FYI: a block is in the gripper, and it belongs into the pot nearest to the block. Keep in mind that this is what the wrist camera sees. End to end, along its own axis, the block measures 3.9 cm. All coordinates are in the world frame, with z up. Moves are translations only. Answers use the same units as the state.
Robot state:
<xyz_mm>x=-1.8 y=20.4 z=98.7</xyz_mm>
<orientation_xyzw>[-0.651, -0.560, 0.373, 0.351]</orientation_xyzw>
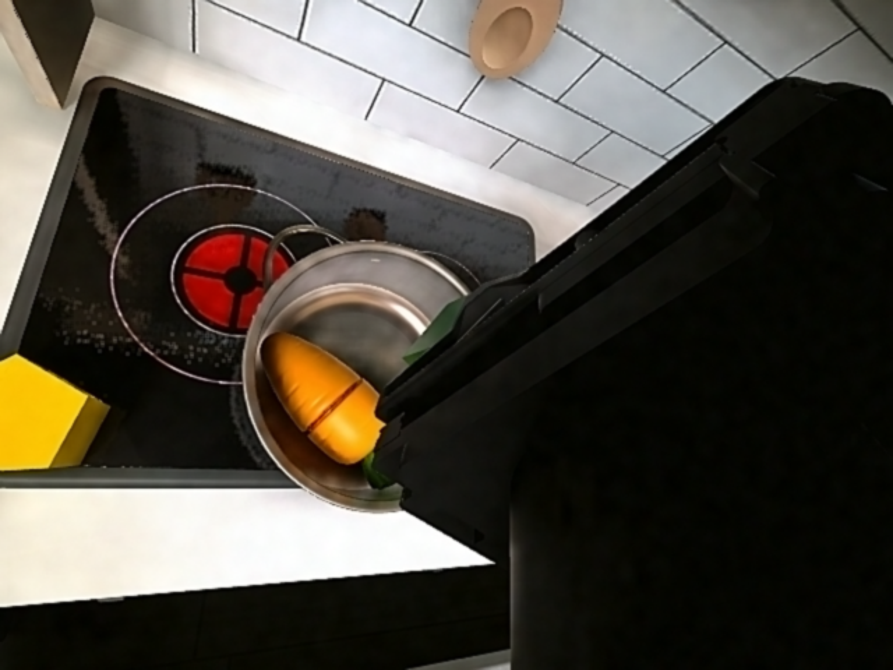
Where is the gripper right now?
x=-1.8 y=20.4 z=98.7
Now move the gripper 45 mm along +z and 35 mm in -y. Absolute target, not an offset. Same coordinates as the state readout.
x=-1.8 y=-14.6 z=143.7
